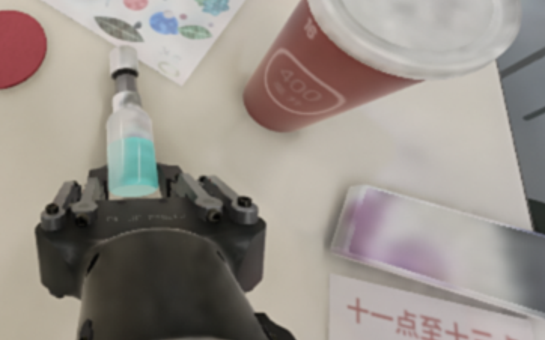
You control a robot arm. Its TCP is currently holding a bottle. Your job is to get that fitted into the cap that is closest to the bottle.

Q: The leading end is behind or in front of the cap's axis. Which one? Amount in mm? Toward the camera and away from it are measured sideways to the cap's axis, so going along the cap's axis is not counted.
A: Can't tell exactly from this view: probably between 1.0 mm behind and 12.0 mm behind. I'd look again from closer, or from another side.
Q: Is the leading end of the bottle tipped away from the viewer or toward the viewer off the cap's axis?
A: away
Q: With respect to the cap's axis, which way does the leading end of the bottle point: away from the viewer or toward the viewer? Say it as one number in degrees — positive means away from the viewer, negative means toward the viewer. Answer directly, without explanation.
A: +9
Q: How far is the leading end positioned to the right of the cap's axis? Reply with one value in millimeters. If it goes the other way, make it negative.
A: +0.3
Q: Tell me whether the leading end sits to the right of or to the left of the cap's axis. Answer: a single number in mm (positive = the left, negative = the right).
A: -0.3
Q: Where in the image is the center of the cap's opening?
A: (124, 75)
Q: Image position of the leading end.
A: (125, 80)
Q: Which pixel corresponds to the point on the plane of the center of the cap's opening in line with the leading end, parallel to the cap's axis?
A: (125, 77)
